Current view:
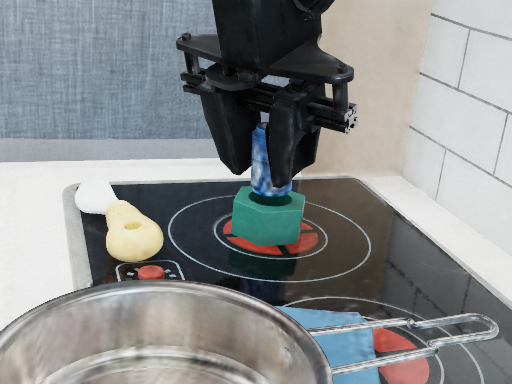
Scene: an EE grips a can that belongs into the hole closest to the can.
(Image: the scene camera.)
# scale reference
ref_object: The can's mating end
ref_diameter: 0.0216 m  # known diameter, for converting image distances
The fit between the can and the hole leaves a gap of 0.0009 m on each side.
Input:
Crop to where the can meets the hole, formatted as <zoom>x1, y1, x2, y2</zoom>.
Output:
<zoom>220, 130, 320, 230</zoom>
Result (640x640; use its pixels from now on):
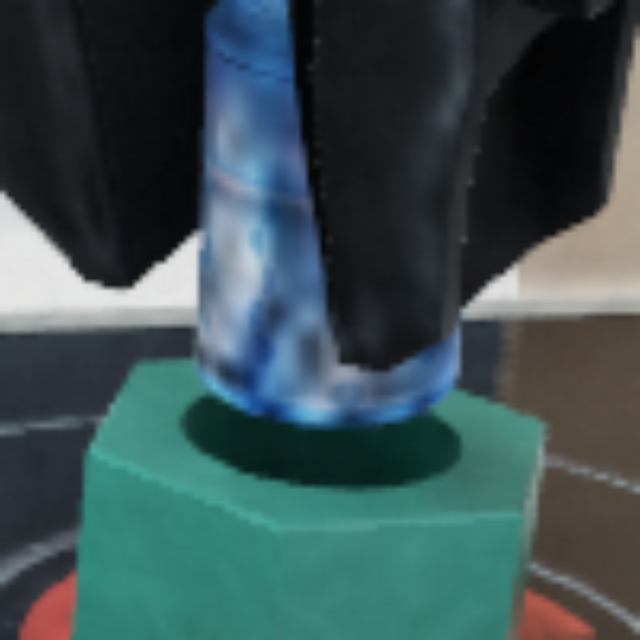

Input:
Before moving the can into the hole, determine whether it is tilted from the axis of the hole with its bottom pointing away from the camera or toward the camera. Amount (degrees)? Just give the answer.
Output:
1.7° away
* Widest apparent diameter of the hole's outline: 282 px
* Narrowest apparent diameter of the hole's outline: 104 px
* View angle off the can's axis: 67.4°
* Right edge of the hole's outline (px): [463, 448]
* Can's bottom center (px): [325, 377]
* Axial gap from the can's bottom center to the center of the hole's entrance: 5.0 mm
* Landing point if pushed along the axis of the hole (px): [319, 433]
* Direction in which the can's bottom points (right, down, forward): [-0.04, 0.92, 0.39]
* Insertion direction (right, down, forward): [-0.09, 0.93, 0.36]
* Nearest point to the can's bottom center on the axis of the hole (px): [327, 377]
